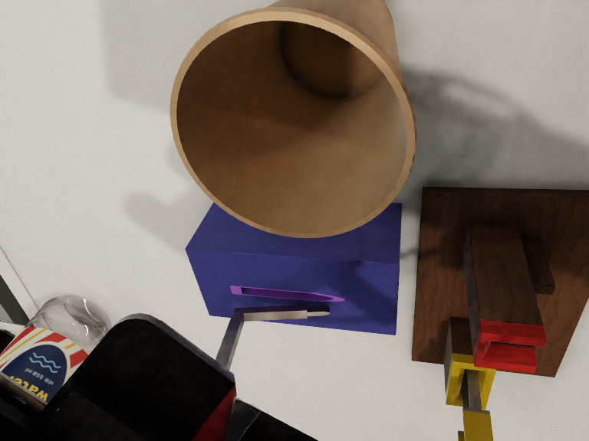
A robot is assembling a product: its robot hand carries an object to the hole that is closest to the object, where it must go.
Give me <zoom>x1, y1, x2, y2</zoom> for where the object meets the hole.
<zoom>130, 191, 380, 441</zoom>
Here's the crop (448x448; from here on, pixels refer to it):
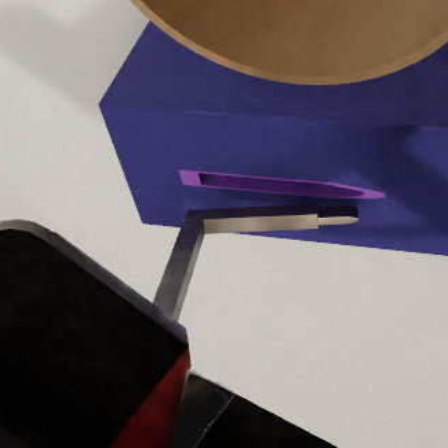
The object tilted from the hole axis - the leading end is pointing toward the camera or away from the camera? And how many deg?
27° away
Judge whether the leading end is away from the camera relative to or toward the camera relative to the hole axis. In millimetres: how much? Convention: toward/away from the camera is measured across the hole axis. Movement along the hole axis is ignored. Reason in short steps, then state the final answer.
Leading end at (272, 213), hole at (279, 186)
Gap along the axis ≈ 7.2 mm
Pushed straight in, it lands at (278, 195)
Its miss has a component of 9.0 px away from the camera
Scale that way ≈ 2.08 px/mm
Offset = 9.0 / 2.08 = 4.3 mm
=> 4.3 mm away
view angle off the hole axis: 51°
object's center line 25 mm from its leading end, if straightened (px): (250, 283)
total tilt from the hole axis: 27°
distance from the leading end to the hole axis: 4.3 mm
